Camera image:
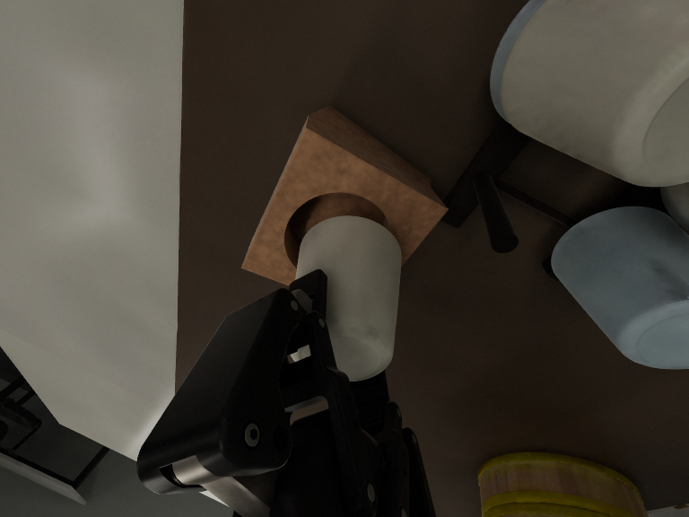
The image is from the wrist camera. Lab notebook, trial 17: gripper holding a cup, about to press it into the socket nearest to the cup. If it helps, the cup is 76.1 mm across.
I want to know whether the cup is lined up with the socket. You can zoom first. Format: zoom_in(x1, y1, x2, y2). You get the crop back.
zoom_in(220, 150, 460, 390)
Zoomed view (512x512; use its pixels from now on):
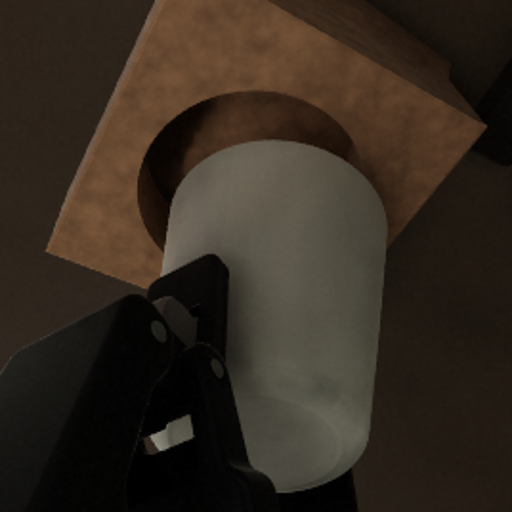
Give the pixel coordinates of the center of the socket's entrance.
(252, 198)
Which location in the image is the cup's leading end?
(277, 232)
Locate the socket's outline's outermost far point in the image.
(263, 285)
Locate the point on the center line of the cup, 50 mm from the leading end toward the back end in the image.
(265, 343)
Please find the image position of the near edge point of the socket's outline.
(239, 91)
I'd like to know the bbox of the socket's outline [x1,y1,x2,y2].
[137, 90, 365, 285]
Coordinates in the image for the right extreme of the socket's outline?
(365, 185)
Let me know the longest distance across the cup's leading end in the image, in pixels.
217 px
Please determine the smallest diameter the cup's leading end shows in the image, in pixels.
166 px
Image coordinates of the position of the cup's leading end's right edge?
(387, 230)
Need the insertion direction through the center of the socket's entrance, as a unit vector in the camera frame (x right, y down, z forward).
[-0.06, -0.57, 0.82]
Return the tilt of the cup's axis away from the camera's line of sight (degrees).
41°
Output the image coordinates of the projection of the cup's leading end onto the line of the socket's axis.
(253, 209)
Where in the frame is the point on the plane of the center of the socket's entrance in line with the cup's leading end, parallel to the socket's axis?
(275, 220)
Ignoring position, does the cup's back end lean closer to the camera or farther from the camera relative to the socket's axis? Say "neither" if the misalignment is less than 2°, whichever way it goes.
farther
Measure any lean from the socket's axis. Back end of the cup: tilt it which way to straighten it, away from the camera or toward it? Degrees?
Toward the camera, 5°
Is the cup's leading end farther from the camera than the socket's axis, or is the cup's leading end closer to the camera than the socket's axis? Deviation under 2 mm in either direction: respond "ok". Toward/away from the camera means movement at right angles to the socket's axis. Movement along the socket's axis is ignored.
farther
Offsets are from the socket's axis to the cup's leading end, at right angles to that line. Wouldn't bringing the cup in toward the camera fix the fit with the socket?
Yes
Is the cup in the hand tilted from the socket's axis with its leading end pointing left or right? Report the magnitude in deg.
right, 9°
